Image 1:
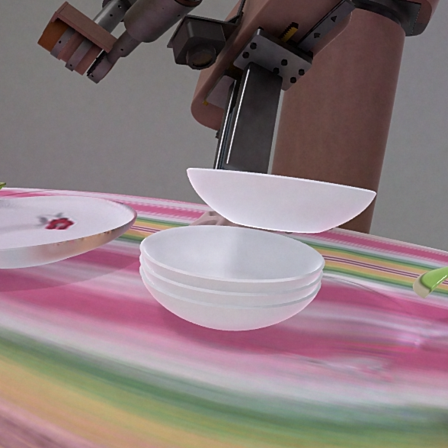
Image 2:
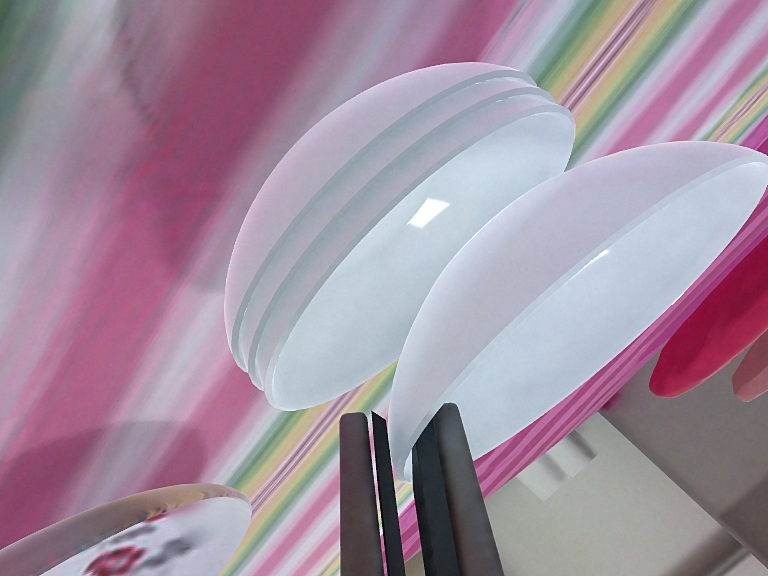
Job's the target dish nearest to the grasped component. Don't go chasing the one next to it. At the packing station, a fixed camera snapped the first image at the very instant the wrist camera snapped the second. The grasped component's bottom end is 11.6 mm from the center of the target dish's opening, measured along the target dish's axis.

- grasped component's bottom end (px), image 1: [275, 224]
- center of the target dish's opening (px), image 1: [233, 247]
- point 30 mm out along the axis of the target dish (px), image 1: [241, 176]
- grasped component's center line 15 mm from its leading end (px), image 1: [280, 189]
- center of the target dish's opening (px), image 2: [428, 270]
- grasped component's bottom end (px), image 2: [511, 253]
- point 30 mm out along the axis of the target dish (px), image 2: [540, 383]
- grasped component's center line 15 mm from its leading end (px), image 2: [568, 316]
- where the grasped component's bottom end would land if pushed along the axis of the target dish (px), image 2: [465, 209]
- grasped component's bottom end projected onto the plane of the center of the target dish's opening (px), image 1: [272, 250]

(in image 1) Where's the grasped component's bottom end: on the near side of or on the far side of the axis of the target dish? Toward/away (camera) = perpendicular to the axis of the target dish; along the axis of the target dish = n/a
far side

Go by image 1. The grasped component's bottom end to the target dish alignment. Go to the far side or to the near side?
near side

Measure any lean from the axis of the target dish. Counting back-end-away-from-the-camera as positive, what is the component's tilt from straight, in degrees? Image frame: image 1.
5 degrees

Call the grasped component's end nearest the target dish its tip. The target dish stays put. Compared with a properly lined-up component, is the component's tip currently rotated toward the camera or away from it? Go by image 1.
The tip is rotated 5° toward the camera.

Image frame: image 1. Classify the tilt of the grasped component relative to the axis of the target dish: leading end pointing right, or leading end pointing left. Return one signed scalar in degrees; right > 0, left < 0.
0

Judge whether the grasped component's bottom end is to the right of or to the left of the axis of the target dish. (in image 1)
right

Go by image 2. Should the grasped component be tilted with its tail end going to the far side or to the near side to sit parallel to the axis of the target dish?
far side

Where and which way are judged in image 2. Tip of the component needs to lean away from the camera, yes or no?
No

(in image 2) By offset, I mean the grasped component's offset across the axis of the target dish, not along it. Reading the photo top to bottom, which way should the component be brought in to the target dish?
Toward the bottom

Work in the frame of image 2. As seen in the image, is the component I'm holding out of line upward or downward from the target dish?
upward
